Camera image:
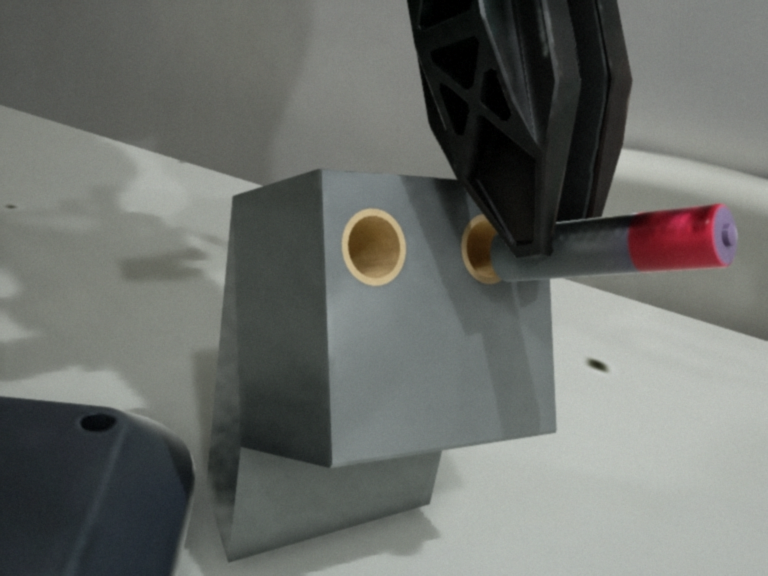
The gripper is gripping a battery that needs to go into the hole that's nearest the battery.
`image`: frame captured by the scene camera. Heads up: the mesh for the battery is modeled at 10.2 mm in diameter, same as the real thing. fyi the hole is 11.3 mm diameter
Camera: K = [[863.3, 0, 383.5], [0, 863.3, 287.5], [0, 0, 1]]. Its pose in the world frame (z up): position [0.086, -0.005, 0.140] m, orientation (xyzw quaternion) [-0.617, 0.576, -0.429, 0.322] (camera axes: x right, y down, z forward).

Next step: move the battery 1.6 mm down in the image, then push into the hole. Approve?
No. That move goes the wrong way. Tilt the battery's back end 12° towards the camera, pivoting on its leading end. Shift the battery 1.6 mm up in the image. Then guide it straight in.
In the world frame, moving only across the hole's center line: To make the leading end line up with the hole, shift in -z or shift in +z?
+z
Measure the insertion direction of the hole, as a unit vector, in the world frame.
[0.74, 0.48, -0.48]
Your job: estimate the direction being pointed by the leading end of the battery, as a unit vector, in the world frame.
[0.62, 0.64, -0.45]
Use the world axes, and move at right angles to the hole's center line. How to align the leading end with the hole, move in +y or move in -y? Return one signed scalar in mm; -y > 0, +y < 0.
-0.1
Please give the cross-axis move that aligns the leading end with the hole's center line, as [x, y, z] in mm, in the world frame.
[0.8, 0.1, 1.4]
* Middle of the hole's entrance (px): (488, 248)
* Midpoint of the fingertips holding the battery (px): (553, 256)
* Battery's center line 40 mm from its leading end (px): (705, 237)
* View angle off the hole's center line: 42°
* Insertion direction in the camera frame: [-0.57, 0.05, 0.82]
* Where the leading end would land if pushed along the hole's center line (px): (488, 257)
